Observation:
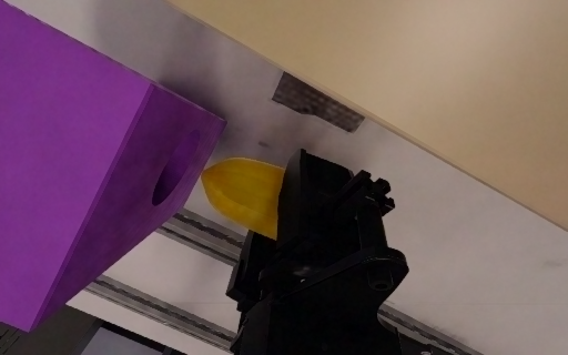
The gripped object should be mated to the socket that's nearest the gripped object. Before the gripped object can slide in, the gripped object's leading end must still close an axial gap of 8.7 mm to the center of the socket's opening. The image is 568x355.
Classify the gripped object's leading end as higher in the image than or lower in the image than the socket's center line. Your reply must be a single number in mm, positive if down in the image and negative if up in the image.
-2.0
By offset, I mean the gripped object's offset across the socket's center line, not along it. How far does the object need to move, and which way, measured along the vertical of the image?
2.0 mm toward the bottom
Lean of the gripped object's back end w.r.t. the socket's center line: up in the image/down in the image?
Up
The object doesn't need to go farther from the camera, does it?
No, it doesn't.
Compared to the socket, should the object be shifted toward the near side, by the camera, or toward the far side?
Toward the near side, 3.1 mm.
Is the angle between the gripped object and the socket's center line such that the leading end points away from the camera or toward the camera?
Toward
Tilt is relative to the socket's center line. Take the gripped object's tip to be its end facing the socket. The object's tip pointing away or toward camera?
toward
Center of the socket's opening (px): (178, 167)
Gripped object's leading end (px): (201, 173)
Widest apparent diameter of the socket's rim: 88 px
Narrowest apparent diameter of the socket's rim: 20 px
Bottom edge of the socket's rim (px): (155, 206)
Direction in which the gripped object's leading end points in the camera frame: [-0.88, -0.36, -0.32]
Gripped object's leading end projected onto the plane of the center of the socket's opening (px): (182, 163)
